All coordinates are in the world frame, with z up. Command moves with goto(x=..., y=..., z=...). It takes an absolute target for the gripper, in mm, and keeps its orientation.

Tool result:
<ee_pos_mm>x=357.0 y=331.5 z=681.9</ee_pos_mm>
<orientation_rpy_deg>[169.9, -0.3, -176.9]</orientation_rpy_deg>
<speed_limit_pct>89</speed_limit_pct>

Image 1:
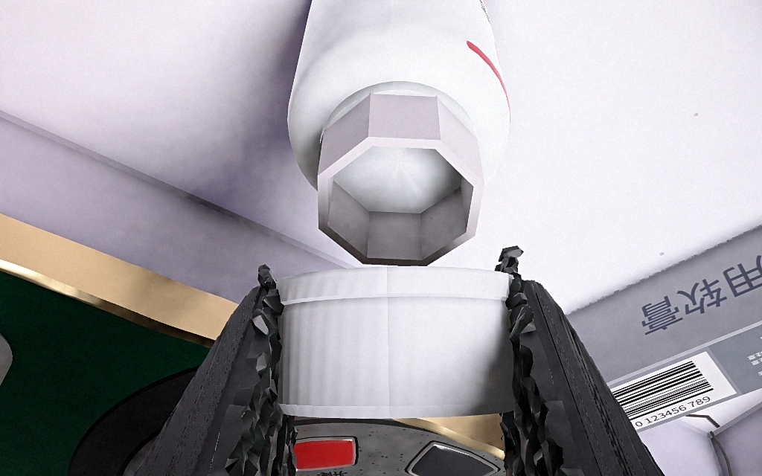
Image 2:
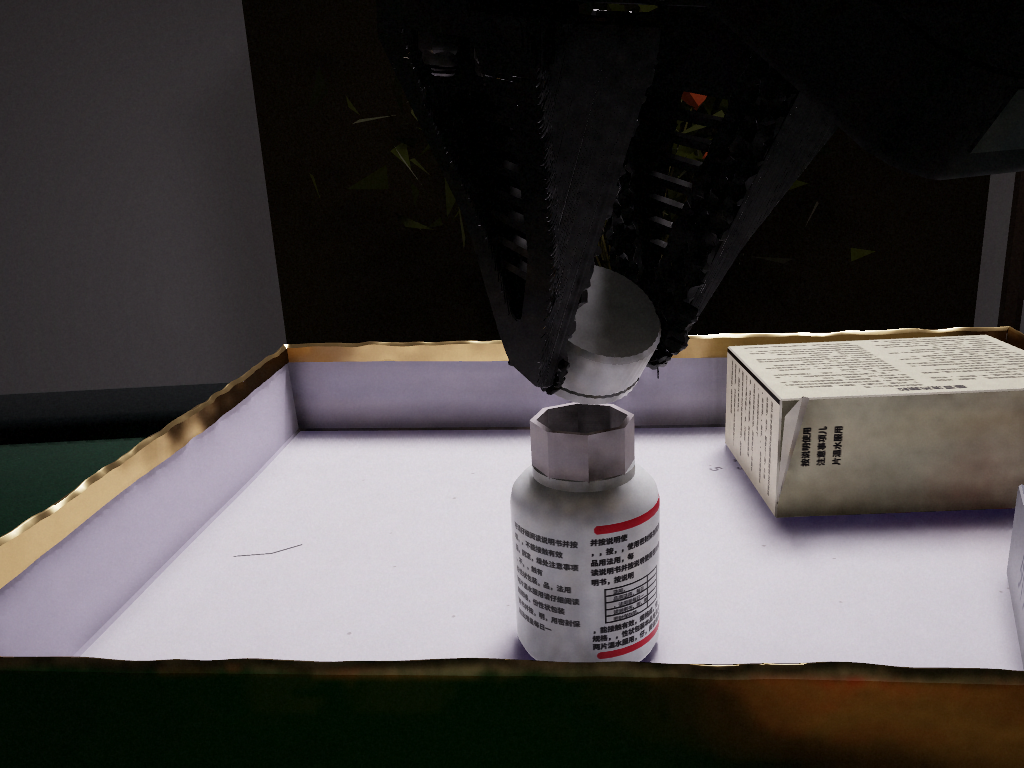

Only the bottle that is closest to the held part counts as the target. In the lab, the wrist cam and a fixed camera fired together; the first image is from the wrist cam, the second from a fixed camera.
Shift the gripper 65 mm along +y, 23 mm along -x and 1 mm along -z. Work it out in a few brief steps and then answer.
Now at x=357.0 y=331.5 z=681.9
Move by x=-23.0 y=65.0 z=-1.0
x: 357.0 - 23.0 = 334.0
y: 331.5 + 65.0 = 396.5
z: 681.9 - 1.0 = 680.9
=> goto(x=334.0, y=396.5, z=680.9)
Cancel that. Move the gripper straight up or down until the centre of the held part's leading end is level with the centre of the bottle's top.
goto(x=357.0, y=331.5, z=666.4)
